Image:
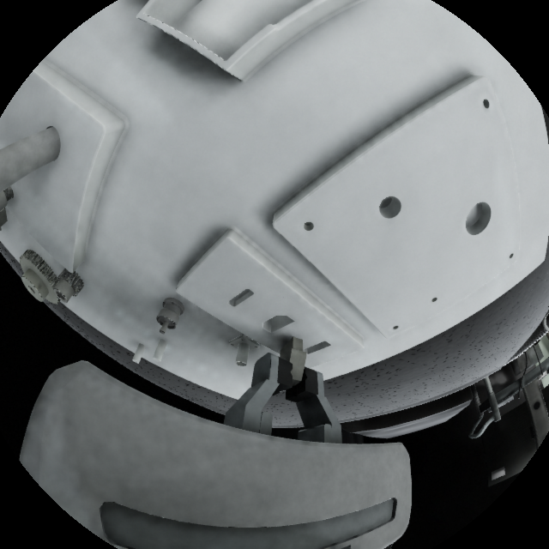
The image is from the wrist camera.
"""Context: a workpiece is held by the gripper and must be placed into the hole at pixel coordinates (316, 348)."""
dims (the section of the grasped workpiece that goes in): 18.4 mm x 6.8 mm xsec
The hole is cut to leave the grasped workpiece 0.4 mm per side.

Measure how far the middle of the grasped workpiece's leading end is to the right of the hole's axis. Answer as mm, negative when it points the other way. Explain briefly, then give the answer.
Leading end at (291, 345), hole at (316, 348)
Gap along the axis ≈ 2.1 mm
Pushed straight in, it lands at (291, 342)
Its miss has a component of 24.9 px left
Scale that way ≈ 1.54 px/mm
Offset = 24.9 / 1.54 = 16.2 mm
Answer: -16.2
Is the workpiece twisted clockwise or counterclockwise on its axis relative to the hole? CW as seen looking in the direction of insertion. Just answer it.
counterclockwise
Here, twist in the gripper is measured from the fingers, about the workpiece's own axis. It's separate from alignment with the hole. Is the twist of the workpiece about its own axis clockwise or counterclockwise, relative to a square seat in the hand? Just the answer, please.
counterclockwise
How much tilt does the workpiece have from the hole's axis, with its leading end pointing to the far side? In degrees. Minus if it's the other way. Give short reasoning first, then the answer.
Leading end at (291, 345)
10 mm back along its center line: (290, 359)
If it were straight, that would be at (290, 359)
The difference has a component of 0.4 px to the near side
At about 0.72 px/mm, that's 0.4 / 0.72 = 0.6 mm
Its back end leans asin(0.6 / 10) = 3° that way, so its leading end points to the far side
Answer: 3
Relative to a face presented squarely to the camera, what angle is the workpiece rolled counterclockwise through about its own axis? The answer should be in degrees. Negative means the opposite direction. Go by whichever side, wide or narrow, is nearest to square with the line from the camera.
-26
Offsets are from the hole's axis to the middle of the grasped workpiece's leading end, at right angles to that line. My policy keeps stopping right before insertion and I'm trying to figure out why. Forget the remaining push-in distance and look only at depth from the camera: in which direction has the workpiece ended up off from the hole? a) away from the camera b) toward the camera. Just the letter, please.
b
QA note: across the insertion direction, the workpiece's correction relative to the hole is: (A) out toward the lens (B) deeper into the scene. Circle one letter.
B
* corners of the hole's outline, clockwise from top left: (301, 350), (325, 340), (331, 345), (307, 354)
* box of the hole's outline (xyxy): [301, 340, 331, 354]
